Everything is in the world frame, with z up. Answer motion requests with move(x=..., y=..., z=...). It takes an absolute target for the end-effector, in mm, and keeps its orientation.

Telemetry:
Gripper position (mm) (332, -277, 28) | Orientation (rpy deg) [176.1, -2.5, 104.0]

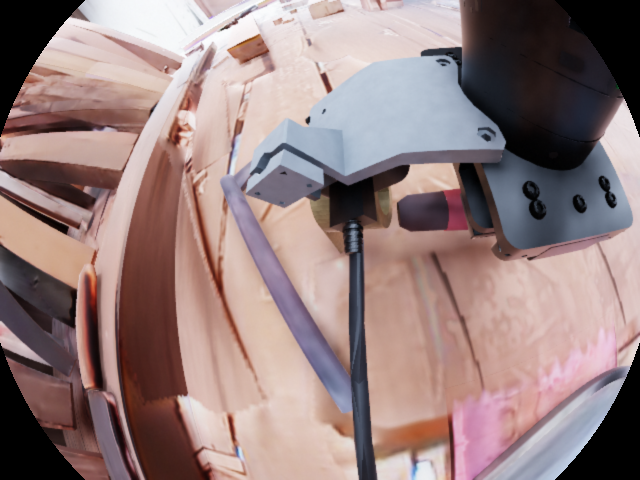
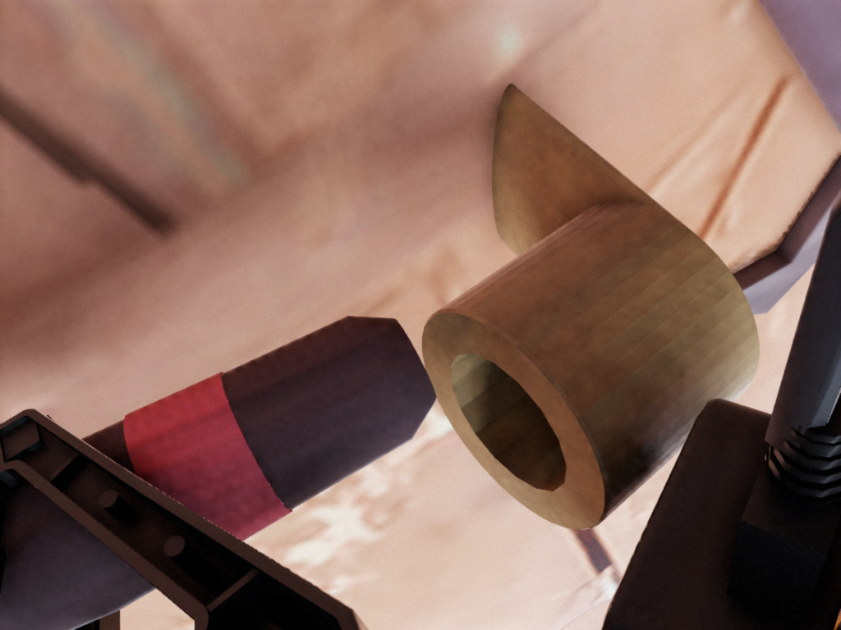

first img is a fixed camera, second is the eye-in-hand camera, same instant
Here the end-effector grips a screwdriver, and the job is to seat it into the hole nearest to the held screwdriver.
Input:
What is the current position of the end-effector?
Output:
(332, -277, 28)

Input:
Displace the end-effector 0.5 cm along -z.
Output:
move(x=332, y=-277, z=23)
